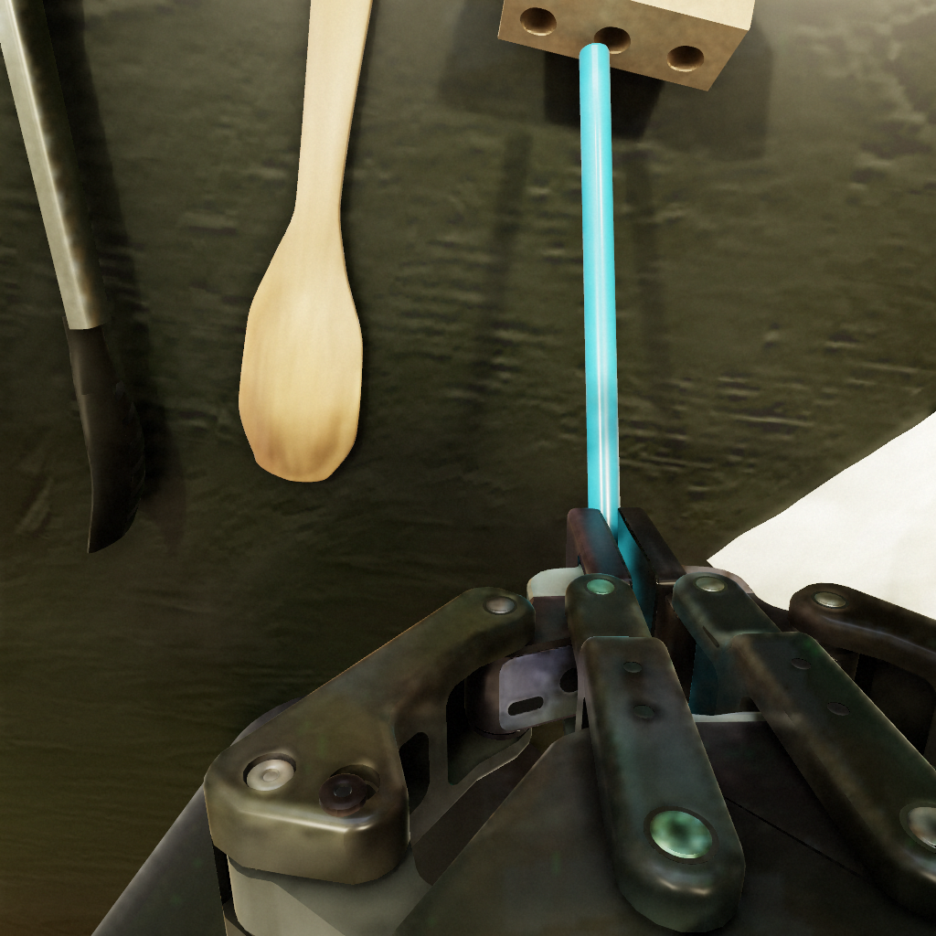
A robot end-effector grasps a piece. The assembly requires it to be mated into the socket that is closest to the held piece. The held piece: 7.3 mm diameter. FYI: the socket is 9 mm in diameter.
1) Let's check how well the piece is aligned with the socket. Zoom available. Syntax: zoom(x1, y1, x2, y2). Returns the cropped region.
zoom(490, 0, 690, 200)
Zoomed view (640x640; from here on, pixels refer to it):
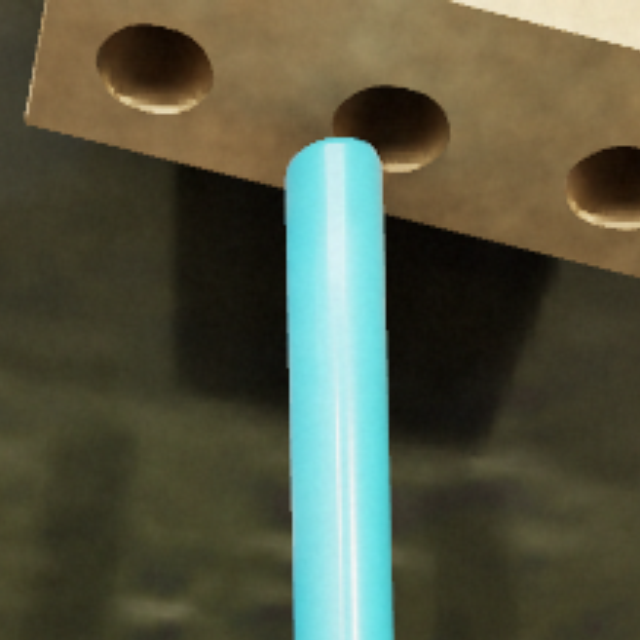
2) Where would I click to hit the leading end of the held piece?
(333,160)
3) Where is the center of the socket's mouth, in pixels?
(391,129)
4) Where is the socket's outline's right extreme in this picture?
(450,138)
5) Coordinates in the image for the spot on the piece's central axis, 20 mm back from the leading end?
(338,415)
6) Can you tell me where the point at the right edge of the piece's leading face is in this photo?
(382,158)
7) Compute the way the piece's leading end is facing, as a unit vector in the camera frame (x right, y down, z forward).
[-0.01, -1.00, 0.07]
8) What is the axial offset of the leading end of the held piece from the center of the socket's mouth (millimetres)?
2.9
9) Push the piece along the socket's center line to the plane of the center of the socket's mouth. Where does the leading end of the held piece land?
(340,126)
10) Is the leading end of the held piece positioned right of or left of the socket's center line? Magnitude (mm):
3.8 mm left
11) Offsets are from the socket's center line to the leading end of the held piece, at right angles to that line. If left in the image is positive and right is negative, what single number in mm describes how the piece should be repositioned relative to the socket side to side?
-3.8 mm
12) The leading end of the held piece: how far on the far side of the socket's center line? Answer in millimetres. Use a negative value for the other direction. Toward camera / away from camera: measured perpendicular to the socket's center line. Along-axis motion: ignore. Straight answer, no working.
0.5
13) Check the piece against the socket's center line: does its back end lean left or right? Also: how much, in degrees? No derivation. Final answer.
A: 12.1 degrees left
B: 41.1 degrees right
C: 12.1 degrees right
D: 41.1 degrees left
C
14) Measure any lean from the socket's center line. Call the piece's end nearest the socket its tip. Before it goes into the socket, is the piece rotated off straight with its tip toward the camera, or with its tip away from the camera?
It's rotated with its tip toward the camera.
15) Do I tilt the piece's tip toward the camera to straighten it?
No.
